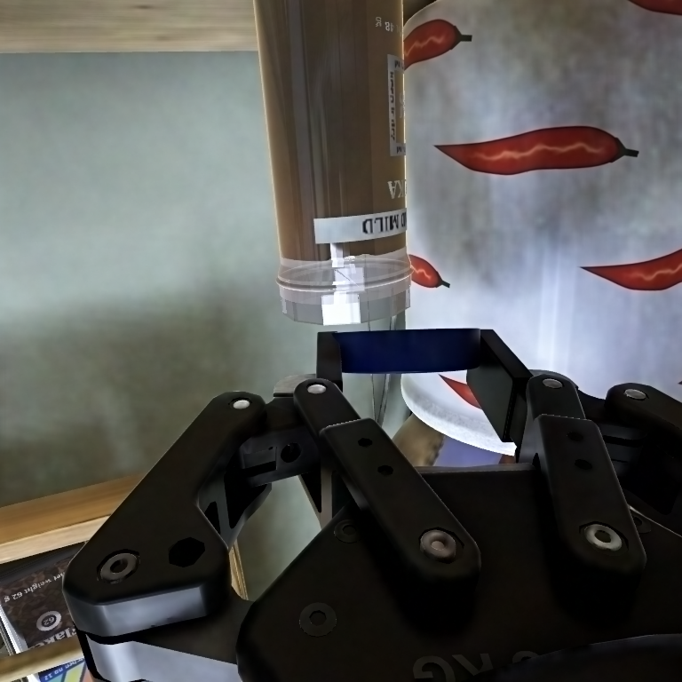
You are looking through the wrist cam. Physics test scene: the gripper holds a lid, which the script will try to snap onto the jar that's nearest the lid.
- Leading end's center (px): (403, 330)
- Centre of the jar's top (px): (346, 305)
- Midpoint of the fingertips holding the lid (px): (401, 352)
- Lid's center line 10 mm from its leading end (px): (404, 360)
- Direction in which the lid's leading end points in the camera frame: [-0.03, -1.00, 0.00]
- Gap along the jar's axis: 8.7 mm
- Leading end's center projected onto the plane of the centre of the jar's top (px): (402, 306)
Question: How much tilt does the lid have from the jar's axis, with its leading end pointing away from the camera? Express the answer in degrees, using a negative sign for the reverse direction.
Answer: 19
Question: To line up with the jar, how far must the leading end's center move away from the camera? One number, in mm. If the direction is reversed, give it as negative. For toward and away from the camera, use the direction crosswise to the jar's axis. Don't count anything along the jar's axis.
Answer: 5.0
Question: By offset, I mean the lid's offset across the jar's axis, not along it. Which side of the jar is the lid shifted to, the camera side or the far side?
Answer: The camera side, 5.0 mm.
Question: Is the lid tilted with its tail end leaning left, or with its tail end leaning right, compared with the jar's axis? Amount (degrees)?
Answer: Left, 2 degrees
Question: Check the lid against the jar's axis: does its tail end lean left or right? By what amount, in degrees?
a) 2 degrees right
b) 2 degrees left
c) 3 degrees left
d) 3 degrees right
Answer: b
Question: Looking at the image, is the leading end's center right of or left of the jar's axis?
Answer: Right
